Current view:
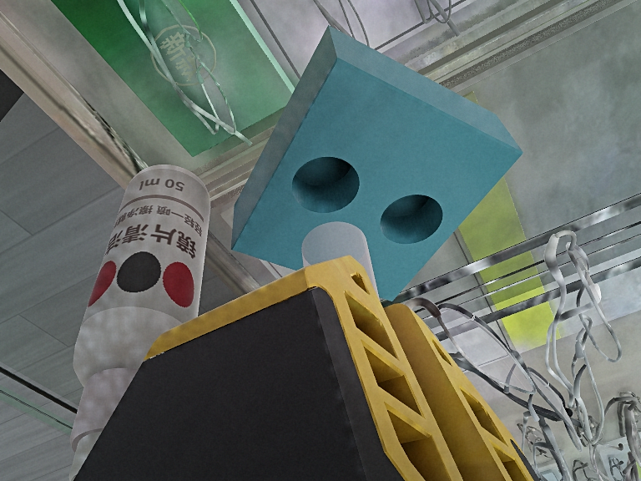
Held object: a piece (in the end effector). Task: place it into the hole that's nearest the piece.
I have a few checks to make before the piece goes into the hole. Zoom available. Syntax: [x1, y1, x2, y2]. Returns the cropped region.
[180, 70, 420, 310]
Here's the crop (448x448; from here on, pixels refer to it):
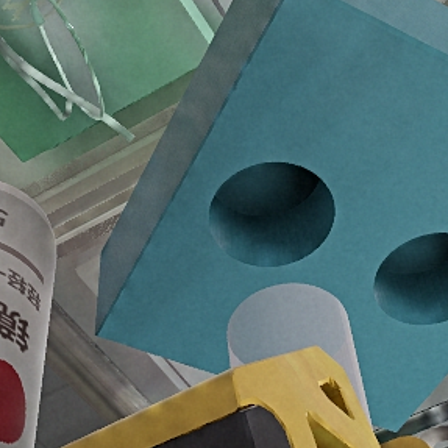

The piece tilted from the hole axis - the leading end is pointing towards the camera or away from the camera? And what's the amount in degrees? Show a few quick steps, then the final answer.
Leading end at (288, 330)
10 mm back along its center line: (296, 383)
If it were straight, that would be at (296, 383)
The difference has a component of 0.0 px away from the camera
At about 5.57 px/mm, that's 0.0 / 5.57 = 0.0 mm
Its back end leans asin(0.0 / 10) = 0° that way
Final answer: 0°

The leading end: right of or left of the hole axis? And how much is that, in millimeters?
Left, 0.2 mm

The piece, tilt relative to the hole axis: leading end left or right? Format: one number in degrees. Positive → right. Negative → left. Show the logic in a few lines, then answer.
Leading end at (288, 330)
10 mm back along its center line: (296, 383)
If it were straight, that would be at (296, 383)
The difference has a component of 0.6 px right
At about 7.93 px/mm, that's 0.6 / 7.93 = 0.1 mm
Its back end leans asin(0.1 / 10) = 1° that way, so its leading end points left
Final answer: -1

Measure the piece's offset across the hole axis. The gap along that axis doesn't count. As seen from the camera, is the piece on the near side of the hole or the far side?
near

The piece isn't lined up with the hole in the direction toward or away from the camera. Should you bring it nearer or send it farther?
Farther

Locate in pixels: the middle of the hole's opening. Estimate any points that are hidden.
(272, 216)

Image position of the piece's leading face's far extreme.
(294, 373)

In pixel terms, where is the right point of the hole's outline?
(335, 206)

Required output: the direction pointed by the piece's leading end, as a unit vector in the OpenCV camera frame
[-0.09, -0.65, 0.75]

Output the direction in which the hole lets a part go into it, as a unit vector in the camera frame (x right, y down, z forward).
[-0.08, -0.66, 0.75]

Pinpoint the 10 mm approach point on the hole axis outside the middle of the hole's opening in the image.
(277, 253)

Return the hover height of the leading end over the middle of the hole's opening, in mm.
32.7 mm

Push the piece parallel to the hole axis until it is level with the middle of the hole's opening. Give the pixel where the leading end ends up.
(267, 194)

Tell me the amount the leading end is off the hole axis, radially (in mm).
4.4 mm
